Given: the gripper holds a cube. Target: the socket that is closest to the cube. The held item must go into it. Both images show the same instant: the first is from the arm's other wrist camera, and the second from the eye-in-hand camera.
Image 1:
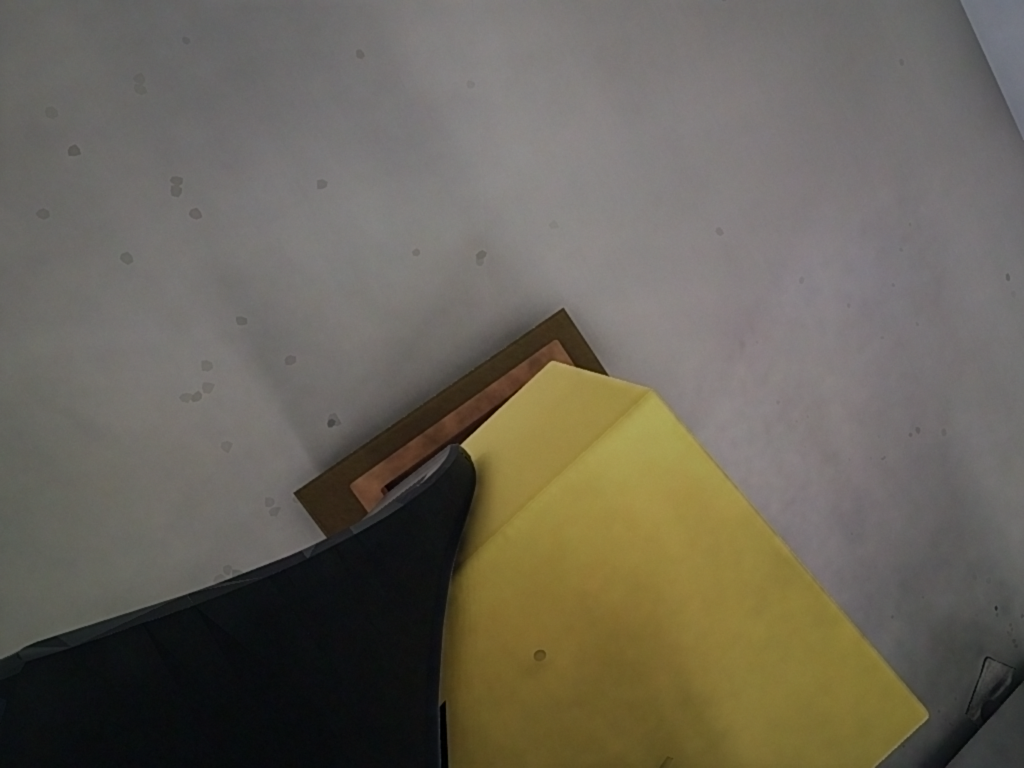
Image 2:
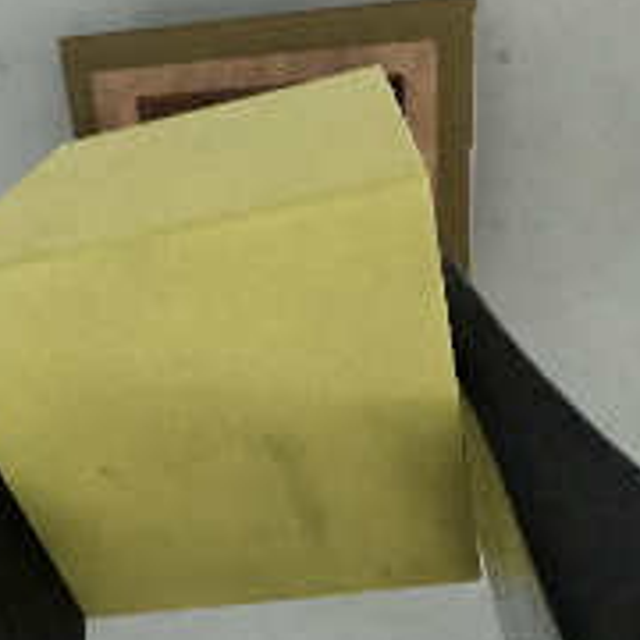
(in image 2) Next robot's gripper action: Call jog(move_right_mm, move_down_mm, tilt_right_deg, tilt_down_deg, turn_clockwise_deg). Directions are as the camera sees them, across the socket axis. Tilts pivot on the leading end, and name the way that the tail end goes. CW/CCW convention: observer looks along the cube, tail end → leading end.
jog(0.1, -1.1, -5, -10, 8)
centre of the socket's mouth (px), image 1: [529, 509]
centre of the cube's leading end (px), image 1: [543, 527]
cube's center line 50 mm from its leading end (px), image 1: [604, 680]
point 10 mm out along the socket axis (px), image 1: [539, 517]
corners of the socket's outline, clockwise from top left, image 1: [379, 489], [552, 364], [661, 526], [505, 662]
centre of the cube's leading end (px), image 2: [254, 253]
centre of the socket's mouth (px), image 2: [267, 228]
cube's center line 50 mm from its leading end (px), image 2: [225, 410]
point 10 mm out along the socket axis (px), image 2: [260, 239]
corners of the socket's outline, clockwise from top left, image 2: [119, 98], [406, 72], [408, 351], [156, 354]
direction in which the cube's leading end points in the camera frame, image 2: [0.09, -0.51, 0.86]
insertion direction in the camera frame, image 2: [0.17, -0.34, 0.92]
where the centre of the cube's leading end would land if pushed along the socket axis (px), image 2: [267, 233]
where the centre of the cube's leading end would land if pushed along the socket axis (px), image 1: [526, 511]
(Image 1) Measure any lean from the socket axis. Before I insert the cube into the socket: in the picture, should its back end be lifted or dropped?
Lifted
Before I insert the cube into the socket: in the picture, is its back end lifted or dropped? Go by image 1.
Dropped
